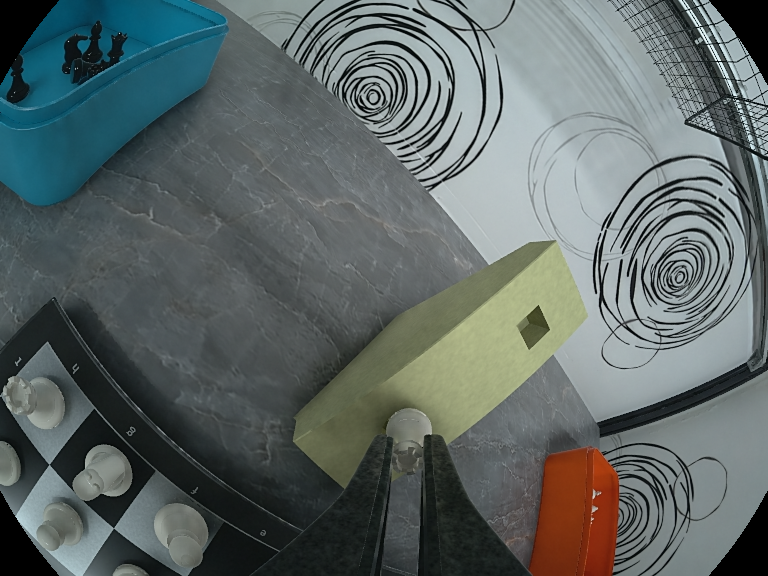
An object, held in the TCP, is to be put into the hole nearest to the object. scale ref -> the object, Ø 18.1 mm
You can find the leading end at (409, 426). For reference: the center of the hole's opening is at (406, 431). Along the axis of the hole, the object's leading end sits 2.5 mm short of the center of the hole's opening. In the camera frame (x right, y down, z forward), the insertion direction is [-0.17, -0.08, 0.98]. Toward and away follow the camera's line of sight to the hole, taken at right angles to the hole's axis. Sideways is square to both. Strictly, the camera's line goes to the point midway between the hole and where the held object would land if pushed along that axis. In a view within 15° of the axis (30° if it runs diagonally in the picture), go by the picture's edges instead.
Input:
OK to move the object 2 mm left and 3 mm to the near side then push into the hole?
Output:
Not yet. That move goes the wrong way. Swing the object's tail end 12 degrees right and 11 degrees to the far side, pivoting on its leading end. Move the object 2 mm left and 3 mm to the far side. Then guide it straight in.

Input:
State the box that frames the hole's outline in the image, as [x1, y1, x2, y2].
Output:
[381, 409, 430, 451]

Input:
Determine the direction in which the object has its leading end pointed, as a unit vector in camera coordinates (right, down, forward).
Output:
[0.10, 0.01, 1.00]

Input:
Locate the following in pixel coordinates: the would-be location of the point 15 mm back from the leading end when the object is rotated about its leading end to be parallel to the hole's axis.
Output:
(419, 446)

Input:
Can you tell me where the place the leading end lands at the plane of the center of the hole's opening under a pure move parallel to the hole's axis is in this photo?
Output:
(407, 423)

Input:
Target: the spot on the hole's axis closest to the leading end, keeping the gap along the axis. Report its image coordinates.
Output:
(407, 434)
